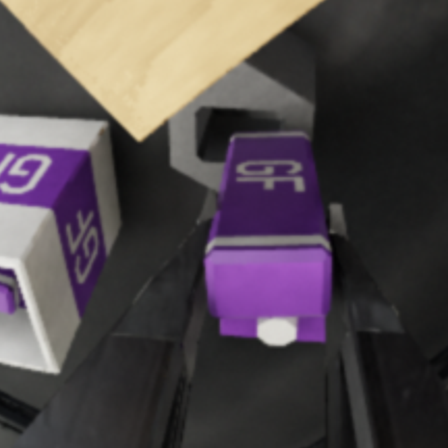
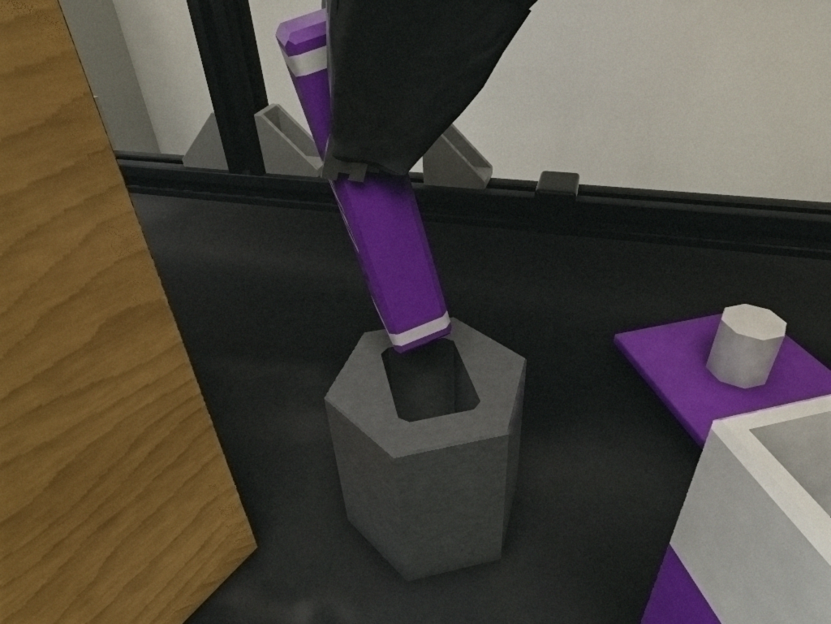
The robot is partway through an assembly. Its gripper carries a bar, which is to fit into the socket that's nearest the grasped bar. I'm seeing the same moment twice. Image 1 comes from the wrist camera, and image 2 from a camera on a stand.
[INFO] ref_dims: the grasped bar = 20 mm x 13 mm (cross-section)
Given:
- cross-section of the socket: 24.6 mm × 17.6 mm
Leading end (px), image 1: [270, 153]
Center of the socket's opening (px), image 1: [239, 137]
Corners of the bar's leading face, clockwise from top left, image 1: [231, 130], [308, 128], [308, 175], [233, 177]
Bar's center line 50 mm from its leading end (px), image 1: [269, 247]
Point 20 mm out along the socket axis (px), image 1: [230, 177]
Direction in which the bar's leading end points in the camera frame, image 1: [0.01, -0.35, 0.94]
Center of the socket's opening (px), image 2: [427, 376]
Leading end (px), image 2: [414, 323]
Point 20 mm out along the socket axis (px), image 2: [424, 302]
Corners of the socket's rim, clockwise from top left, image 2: [379, 349], [451, 336], [483, 407], [399, 424]
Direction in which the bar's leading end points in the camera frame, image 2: [0.25, 0.79, 0.56]
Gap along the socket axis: 8.2 mm
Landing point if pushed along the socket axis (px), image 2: [415, 351]
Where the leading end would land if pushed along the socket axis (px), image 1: [272, 137]
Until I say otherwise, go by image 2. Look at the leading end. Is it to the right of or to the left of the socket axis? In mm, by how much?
Left, 2.4 mm
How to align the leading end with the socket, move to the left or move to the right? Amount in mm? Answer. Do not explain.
Right, 2.4 mm
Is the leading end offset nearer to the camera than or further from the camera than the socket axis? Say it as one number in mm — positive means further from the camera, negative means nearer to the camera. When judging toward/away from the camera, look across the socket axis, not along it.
8.8
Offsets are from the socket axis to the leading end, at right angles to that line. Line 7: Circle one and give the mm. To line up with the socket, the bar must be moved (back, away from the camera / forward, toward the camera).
Forward, toward the camera, 8.8 mm
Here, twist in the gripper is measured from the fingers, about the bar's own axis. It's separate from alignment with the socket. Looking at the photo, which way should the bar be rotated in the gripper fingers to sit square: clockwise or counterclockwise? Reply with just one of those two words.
clockwise
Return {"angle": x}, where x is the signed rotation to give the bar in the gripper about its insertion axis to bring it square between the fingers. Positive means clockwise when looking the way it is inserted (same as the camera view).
{"angle": 7}
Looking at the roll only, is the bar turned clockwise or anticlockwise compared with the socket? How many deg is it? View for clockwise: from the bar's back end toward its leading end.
Anticlockwise, 5 degrees
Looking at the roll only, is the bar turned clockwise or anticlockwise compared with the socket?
Anticlockwise
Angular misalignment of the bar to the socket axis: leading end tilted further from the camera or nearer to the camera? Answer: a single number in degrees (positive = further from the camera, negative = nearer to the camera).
-1
